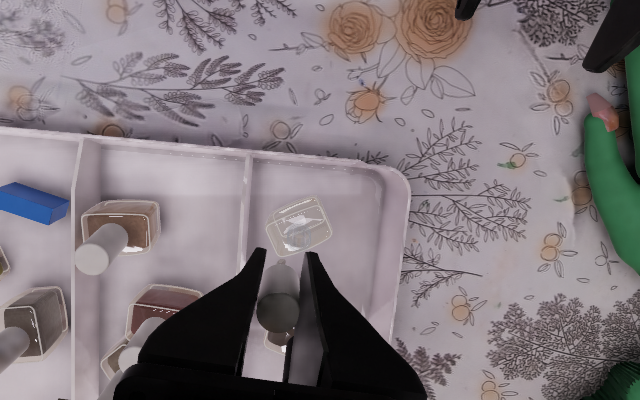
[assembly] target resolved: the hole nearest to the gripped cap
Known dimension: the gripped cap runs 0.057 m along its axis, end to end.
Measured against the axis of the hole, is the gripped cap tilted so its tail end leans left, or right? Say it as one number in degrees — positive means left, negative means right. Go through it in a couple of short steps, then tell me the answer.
Leading end at [281, 260]
50 mm back along its center line: [278, 304]
If it were straight, that would be at [276, 306]
The difference has a component of 2.3 px right
At about 2.78 px/mm, that's 2.3 / 2.78 = 0.8 mm
Its tail end leans asin(0.8 / 50) = 1° that way, so its leading end points left
Final answer: -1
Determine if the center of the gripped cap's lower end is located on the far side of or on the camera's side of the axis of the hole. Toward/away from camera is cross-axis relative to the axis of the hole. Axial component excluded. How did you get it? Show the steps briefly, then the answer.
Leading end at [281, 260], hole at [299, 241]
Gap along the axis ≈ 4.5 mm
Pushed straight in, it lands at [281, 257]
Its miss has a component of 17.2 px away from the camera
Scale that way ≈ 2.06 px/mm
Offset = 17.2 / 2.06 = 8.3 mm
Final answer: far side
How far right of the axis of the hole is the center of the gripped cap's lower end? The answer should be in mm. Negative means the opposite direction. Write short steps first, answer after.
Leading end at [281, 260], hole at [299, 241]
Gap along the axis ≈ 4.5 mm
Pushed straight in, it lands at [281, 257]
Its miss has a component of 16.8 px left
Scale that way ≈ 2.16 px/mm
Offset = 16.8 / 2.16 = 7.8 mm
Final answer: -7.8
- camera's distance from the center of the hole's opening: 23.5 cm
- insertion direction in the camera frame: [-0.04, -0.21, 0.98]
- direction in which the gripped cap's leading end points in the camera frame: [-0.06, -0.20, 0.98]
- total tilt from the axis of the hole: 1 deg
